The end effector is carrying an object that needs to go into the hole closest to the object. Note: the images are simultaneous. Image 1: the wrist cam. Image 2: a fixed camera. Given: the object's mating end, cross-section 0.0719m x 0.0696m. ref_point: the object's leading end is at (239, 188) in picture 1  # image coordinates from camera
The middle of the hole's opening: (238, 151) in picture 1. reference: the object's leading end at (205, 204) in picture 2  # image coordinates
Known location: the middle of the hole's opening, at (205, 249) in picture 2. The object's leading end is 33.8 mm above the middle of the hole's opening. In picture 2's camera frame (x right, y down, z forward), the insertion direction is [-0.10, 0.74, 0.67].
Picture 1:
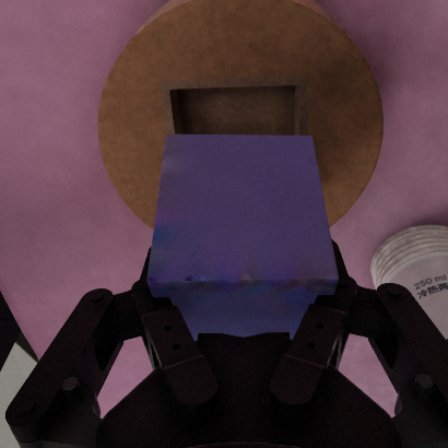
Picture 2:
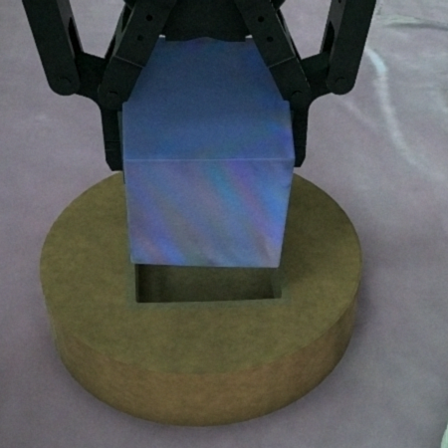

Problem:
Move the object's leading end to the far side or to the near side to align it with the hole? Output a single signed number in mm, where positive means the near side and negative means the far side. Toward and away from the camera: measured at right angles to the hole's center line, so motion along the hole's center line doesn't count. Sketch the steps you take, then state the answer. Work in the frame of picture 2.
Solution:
Picture 2: leading end at (205, 204), hole at (205, 249)
Picture 1: leading end at (239, 188), hole at (238, 151)
Let g be the gap along the axis, d the offset away from picture 2's camera, and s the offset to the right in picture 2
s ≈ 0.5 mm
In picture 2 it looks 21.9 mm out along the axis: 0.73 g + 0.68 d = 21.9
In picture 1 it looks 18.9 mm out along the axis: 0.45 g - 0.89 d - 0.02 s = 18.9
Solving: g = 33.8 mm, d = -4.1 mm
=> -4.1

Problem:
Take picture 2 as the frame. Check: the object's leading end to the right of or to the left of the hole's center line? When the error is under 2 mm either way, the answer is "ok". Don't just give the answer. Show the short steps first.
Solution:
Leading end at (205, 204), hole at (205, 249)
Gap along the axis ≈ 33.8 mm
Pushed straight in, it lands at (206, 254)
Its miss has a component of 1.0 px right
Scale that way ≈ 2.0 px/mm
Offset = 1.0 / 2.0 = 0.5 mm
=> ok

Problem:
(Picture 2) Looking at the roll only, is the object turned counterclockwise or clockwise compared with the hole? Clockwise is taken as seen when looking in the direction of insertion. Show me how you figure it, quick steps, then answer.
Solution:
Across its leading end, its midline runs from (131, 202) to (276, 205)
Matched to the hole, that would run from (131, 205) to (276, 202)
So it's rolled about 3° clockwise
=> clockwise

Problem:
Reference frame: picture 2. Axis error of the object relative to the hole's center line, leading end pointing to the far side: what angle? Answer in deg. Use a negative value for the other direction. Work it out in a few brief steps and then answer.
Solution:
If it were straight, the object would be seen about 50° from end-on
It's seen about 35° from end-on
Its tail end leans 50 - 35 = 15° to the near side, so its leading end points to the far side
=> 15
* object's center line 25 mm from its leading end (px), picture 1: (240, 225)
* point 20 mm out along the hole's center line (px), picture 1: (238, 168)
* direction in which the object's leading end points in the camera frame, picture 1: [0.01, -0.80, 0.60]
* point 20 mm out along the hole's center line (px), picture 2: (204, 220)
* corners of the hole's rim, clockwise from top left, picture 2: (135, 205), (268, 200), (281, 298), (131, 306)
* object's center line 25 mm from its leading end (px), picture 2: (204, 172)
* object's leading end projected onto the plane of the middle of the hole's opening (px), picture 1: (239, 157)
